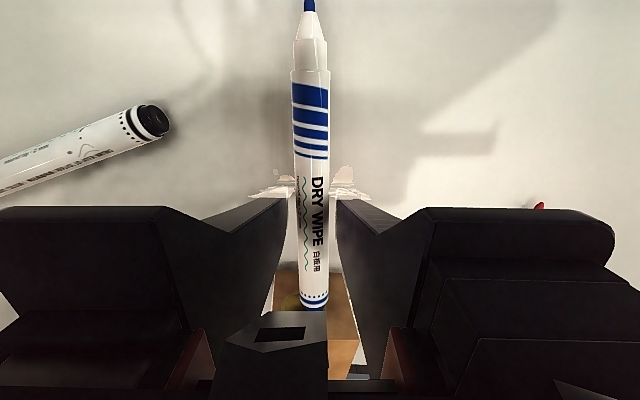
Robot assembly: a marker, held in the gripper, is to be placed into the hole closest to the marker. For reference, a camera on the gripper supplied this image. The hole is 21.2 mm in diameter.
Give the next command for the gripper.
Tilt the marker's tail end 11 degrees right and 3 degrees to the near side, pivoting on its leading end. Move the marker 4.7 mm left. Then slide it straight in.
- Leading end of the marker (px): (314, 303)
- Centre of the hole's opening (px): (304, 308)
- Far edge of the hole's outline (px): (307, 294)
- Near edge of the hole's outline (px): (300, 326)
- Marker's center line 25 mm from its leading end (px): (313, 265)
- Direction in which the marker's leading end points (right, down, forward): [0.00, 0.93, 0.37]
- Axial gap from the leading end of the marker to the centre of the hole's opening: 4.5 mm
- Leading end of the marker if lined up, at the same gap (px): (305, 303)
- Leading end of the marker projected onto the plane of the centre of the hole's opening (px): (312, 309)
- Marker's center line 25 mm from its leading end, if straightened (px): (322, 268)
